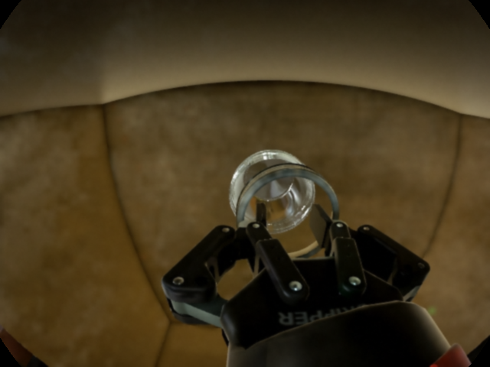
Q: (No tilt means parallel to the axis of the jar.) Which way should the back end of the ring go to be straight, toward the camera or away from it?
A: Away from the camera, by 5°.

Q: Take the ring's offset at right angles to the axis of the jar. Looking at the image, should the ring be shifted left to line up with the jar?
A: Yes

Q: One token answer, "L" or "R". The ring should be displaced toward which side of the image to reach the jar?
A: L

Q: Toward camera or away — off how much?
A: 7.2 mm away from the camera.

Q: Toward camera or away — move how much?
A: 7.2 mm toward the camera.

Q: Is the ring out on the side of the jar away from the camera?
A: Yes
